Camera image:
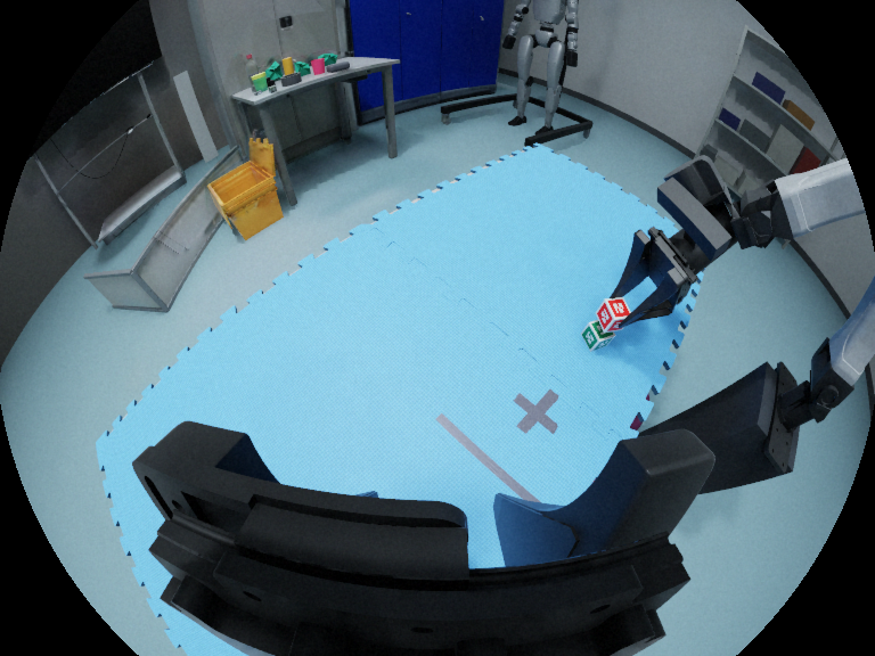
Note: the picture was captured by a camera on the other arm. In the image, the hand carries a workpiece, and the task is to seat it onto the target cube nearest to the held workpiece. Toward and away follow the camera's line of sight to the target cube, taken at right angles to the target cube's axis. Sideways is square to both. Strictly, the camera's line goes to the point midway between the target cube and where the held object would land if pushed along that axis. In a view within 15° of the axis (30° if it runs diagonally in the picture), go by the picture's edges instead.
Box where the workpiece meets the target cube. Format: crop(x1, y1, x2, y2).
crop(550, 240, 670, 360)
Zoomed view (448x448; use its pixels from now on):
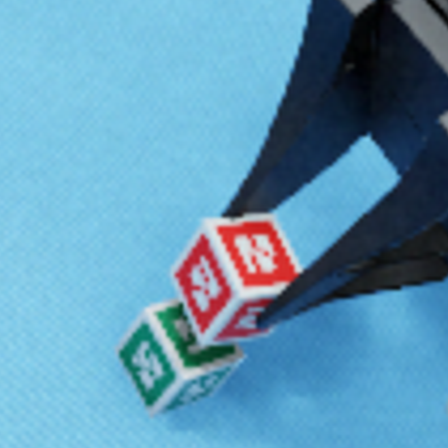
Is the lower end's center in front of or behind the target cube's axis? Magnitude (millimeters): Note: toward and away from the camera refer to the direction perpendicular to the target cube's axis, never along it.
Hard to tell from this view: probably between 2.0 mm in front and 8.0 mm behind. A closer look or another angle would help.
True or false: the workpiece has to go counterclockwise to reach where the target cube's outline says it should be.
True.
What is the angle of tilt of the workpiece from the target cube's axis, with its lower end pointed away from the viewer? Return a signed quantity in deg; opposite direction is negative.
0
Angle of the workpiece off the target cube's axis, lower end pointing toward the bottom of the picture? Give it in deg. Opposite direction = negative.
1
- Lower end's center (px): [218, 304]
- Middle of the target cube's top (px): [195, 332]
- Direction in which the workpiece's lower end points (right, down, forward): [0.00, 0.52, 0.85]
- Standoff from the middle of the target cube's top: 17.8 mm
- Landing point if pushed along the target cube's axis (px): [198, 329]
